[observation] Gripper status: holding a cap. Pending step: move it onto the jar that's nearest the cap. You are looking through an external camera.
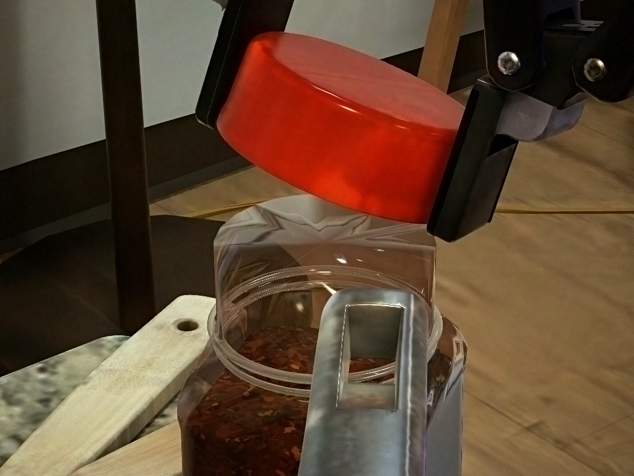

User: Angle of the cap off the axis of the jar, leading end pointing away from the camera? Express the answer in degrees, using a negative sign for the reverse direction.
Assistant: -10
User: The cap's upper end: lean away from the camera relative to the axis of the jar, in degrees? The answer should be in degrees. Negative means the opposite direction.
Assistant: 10
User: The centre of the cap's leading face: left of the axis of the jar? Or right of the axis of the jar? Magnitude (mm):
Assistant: right, 1.8 mm
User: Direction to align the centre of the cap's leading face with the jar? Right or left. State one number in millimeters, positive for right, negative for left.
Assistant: -1.8
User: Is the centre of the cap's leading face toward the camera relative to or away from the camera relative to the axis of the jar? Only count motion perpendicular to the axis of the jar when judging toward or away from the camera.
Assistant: away
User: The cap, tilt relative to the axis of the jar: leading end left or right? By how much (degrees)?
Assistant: left, 21°
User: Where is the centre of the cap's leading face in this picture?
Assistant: [332, 169]
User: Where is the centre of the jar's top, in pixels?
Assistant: [325, 241]
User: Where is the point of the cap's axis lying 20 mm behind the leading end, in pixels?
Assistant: [364, 88]
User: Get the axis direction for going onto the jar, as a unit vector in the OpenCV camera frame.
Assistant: [0.01, 0.88, 0.47]
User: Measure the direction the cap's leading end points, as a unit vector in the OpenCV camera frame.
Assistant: [-0.36, 0.89, 0.28]
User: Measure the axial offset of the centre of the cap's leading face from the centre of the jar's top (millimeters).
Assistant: 16.2 mm
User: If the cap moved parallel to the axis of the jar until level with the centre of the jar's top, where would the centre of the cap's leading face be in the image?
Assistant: [332, 232]
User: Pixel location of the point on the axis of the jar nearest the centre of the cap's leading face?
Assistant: [324, 177]
